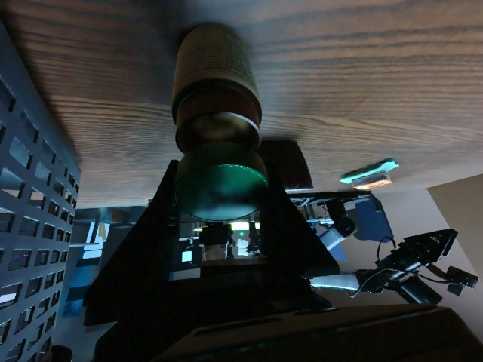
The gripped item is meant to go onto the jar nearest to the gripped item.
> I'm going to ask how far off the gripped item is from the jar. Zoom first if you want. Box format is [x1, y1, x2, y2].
[150, 120, 300, 270]
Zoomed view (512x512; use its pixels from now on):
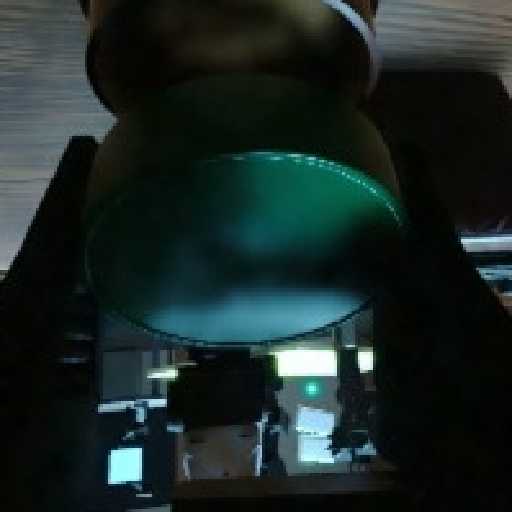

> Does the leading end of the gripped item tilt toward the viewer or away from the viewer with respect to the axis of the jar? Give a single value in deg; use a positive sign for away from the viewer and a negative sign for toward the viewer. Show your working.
If it were straight, the gripped item would be seen about 67° from end-on
It's seen about 47° from end-on
Its tail end leans 67 - 47 = 20° toward the viewer, so its leading end points away from the viewer
=> 20

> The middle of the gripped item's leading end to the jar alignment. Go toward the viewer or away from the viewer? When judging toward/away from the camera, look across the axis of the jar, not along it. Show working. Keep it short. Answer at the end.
Leading end at x=248, y=199, jar at x=239, y=86
Gap along the axis ≈ 17.9 mm
Pushed straight on, it lands at x=244, y=132
Its miss has a component of 45.8 px away from the viewer
Scale that way ≈ 2.47 px/mm
Offset = 45.8 / 2.47 = 18.5 mm
=> toward

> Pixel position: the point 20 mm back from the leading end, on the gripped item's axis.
x=252, y=271

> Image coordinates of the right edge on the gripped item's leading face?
x=389, y=192

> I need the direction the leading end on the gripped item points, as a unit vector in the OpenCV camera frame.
[-0.12, -0.74, 0.66]

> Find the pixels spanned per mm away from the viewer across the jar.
2.9

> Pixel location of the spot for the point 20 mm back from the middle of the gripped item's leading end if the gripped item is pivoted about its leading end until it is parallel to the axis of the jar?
x=253, y=284
